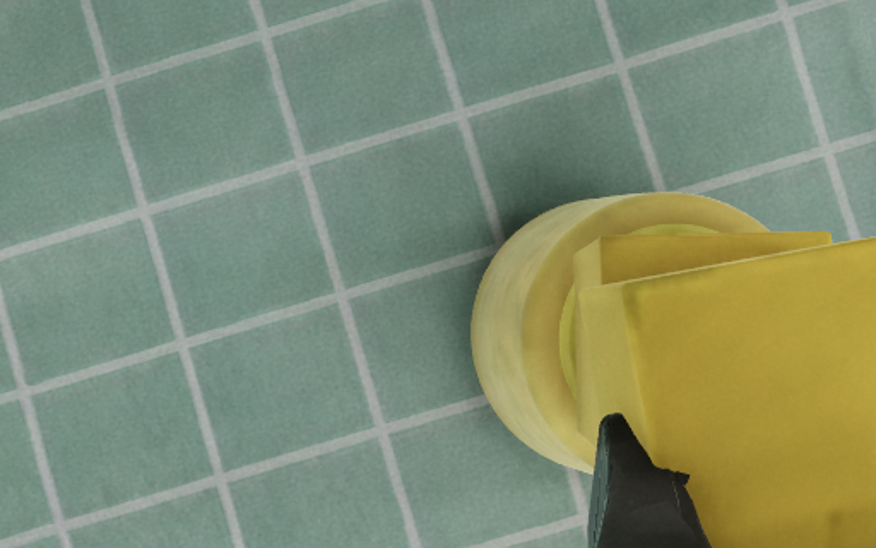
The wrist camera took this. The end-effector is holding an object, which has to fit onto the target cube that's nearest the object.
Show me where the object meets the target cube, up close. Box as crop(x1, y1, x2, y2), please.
crop(416, 88, 876, 548)
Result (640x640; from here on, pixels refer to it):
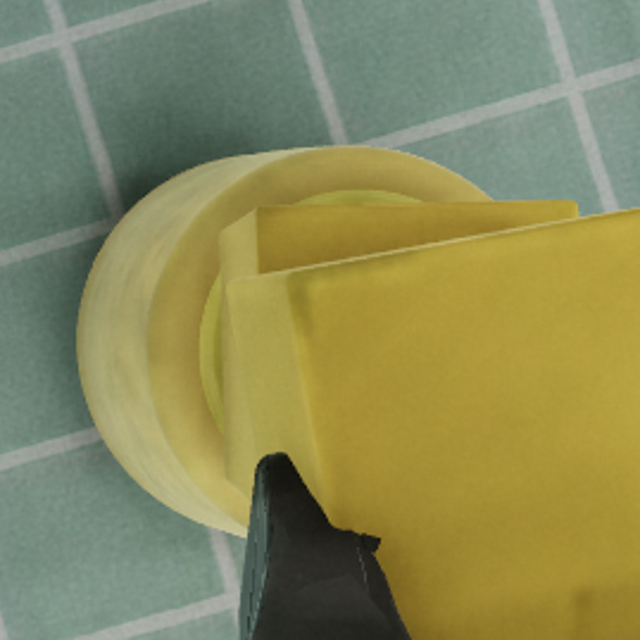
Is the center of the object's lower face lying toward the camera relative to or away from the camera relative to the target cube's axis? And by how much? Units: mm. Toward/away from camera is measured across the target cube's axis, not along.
toward, 0.5 mm
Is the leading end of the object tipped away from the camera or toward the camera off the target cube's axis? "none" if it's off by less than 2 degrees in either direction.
none
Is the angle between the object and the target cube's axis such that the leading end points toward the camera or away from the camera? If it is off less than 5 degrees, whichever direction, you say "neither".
neither
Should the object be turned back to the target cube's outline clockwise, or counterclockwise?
clockwise
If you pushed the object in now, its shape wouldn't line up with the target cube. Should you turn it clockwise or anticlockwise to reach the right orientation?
Turn it clockwise.
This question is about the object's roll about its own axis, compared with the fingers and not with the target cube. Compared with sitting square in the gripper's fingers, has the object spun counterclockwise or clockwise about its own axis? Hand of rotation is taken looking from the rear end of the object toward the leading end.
counterclockwise
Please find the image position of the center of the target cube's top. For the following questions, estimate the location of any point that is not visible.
[423, 360]
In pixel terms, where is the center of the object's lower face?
[414, 410]
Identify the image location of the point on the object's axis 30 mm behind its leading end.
[522, 441]
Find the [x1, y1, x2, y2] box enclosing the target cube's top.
[254, 197, 595, 523]
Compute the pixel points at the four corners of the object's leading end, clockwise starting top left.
[222, 281], [545, 222], [608, 541], [283, 600]
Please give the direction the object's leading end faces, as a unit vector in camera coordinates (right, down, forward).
[0.01, 0.04, 1.00]
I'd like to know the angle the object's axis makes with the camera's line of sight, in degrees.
17 degrees
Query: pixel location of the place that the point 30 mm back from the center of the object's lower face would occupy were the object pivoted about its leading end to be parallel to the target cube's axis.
[514, 434]
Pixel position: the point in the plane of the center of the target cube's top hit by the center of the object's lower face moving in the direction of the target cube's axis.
[410, 409]
